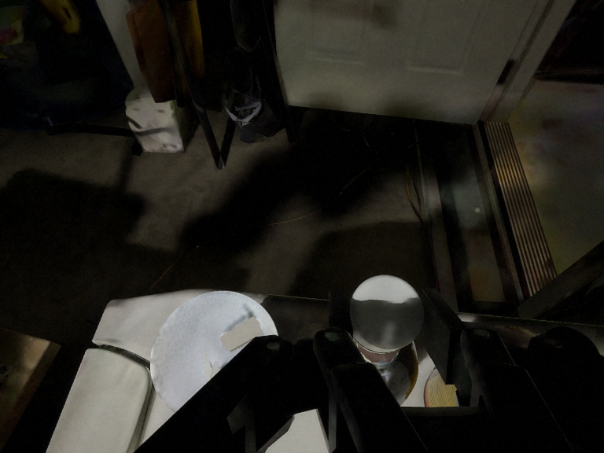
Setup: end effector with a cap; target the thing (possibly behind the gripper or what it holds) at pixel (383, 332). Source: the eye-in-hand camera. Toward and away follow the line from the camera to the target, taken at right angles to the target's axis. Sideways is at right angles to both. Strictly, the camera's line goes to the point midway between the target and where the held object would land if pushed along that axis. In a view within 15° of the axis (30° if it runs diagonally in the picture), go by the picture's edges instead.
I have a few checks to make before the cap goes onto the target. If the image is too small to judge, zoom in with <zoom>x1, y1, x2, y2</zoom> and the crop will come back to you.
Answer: <zoom>290, 240, 460, 410</zoom>
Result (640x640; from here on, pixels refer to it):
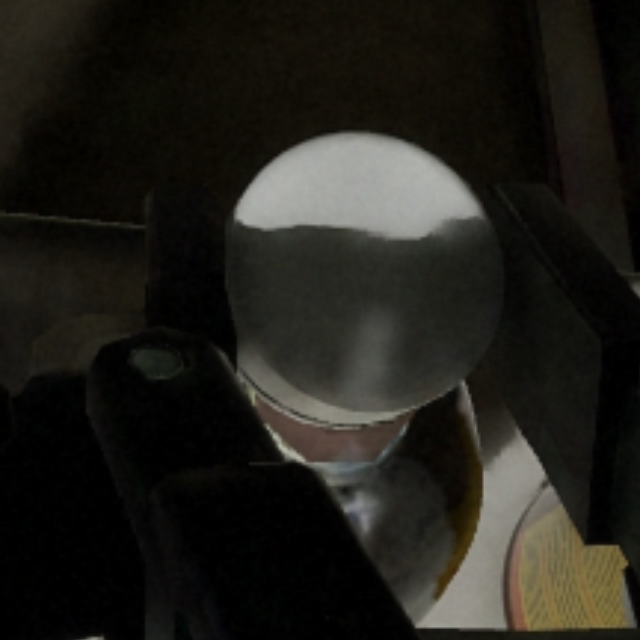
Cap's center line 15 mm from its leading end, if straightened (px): (358, 246)

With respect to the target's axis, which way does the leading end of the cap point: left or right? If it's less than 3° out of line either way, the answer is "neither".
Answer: Left
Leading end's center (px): (336, 292)
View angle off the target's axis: 20°
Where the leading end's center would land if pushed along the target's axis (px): (292, 385)

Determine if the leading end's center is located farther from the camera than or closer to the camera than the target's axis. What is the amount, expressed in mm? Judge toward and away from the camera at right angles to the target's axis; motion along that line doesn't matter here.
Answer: 9.1 mm closer

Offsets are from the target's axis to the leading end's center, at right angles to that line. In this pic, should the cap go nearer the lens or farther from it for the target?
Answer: Farther

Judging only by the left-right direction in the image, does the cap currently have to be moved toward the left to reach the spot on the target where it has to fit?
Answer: No

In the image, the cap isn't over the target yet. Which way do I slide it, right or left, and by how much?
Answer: Right, 4.8 mm

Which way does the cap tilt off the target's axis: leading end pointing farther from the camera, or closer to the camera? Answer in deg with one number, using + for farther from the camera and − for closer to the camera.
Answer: 10
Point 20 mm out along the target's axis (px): (376, 301)
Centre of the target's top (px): (351, 347)
